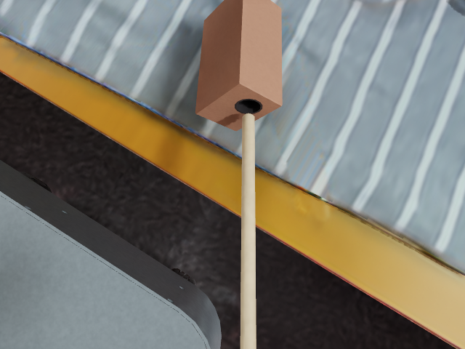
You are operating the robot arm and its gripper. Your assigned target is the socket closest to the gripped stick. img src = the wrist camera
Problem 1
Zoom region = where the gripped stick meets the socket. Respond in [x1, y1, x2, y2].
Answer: [200, 80, 300, 180]
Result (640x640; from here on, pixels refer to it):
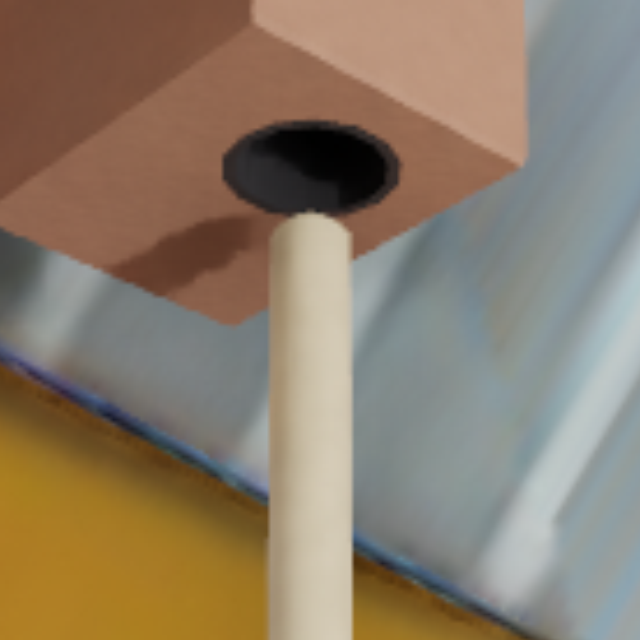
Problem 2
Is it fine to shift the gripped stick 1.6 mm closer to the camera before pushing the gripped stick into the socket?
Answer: Yes. It's already straight, so go ahead.
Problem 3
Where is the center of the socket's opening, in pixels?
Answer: [311, 171]
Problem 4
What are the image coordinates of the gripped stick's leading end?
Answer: [310, 224]
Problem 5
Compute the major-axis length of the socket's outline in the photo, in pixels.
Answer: 153
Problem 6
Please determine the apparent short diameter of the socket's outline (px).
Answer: 83
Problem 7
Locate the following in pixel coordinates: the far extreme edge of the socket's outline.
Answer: [309, 212]
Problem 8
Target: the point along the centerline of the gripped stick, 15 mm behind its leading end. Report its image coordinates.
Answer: [310, 458]
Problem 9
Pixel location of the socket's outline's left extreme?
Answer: [233, 169]
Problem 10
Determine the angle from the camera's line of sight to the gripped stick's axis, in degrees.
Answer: 58.2
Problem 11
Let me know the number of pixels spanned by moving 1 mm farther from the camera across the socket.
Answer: 9.5
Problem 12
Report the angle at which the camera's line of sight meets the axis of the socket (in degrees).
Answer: 57.4
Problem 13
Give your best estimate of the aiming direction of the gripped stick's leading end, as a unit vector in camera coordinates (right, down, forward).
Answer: [0.02, -0.93, 0.38]
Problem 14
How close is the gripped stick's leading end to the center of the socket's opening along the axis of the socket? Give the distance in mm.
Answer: 2.6 mm
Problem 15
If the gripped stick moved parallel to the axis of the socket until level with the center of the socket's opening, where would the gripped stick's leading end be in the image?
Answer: [311, 185]
